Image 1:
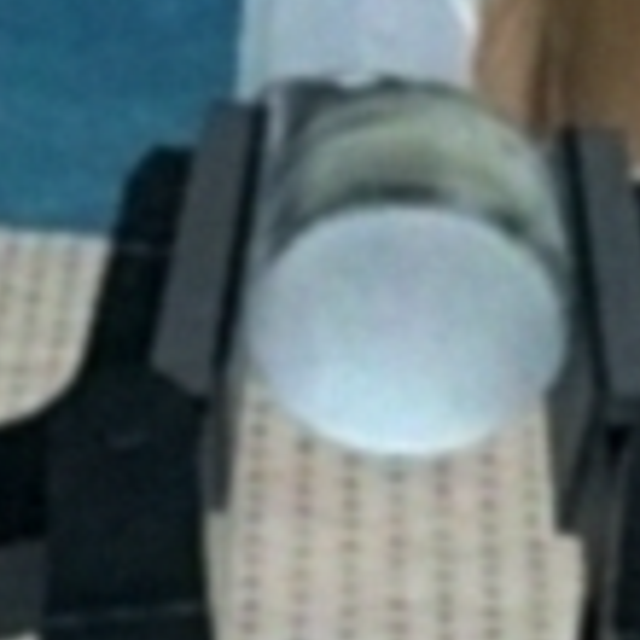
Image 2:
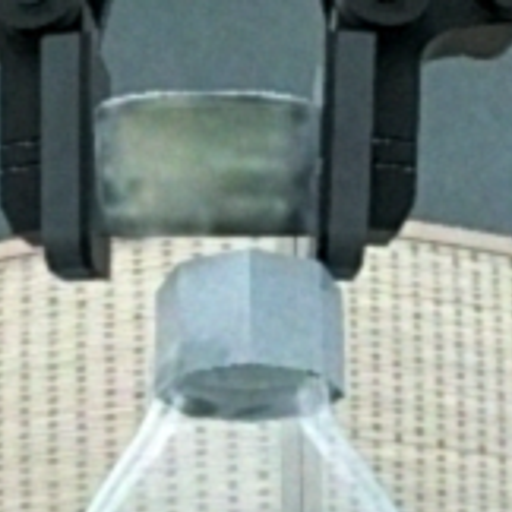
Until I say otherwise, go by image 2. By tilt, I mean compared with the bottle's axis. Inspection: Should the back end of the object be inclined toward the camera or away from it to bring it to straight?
The back end should be inclined 33° away from the camera.

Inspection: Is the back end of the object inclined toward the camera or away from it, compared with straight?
The back end is inclined 33° toward the camera.

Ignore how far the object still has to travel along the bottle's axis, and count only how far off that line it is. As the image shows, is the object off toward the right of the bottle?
No

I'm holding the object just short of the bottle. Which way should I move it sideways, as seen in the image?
Right.

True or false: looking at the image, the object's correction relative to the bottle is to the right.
True
